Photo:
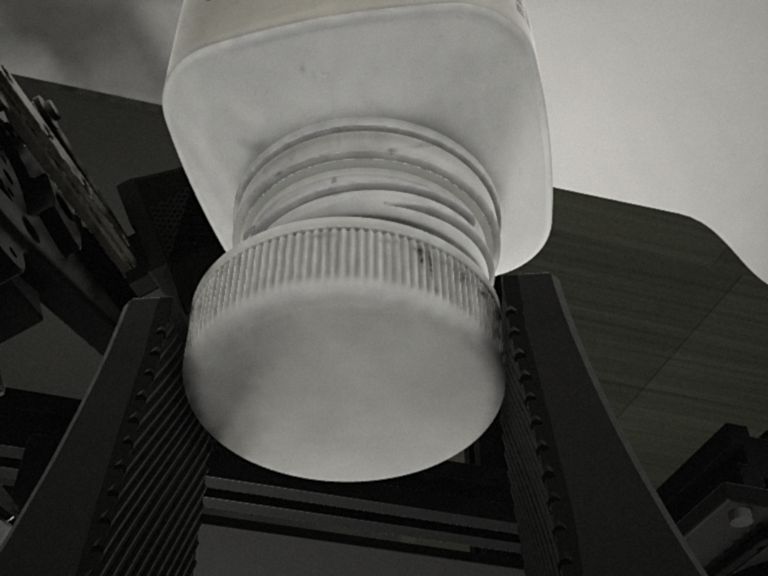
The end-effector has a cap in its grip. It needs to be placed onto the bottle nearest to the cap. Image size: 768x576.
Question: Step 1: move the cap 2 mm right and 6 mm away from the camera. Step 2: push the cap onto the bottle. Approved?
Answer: Yes. It's already straight, so go ahead.
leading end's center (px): (347,329)
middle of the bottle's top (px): (365,305)
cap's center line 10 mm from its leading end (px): (345,391)
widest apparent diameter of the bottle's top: 251 px
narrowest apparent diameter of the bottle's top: 164 px
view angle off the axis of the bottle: 49°
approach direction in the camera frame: [0.01, -0.75, 0.66]
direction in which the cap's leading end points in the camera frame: [-0.01, -0.73, 0.68]
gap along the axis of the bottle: 10 mm
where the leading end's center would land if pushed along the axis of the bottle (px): (349,274)
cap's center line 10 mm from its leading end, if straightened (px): (344,392)
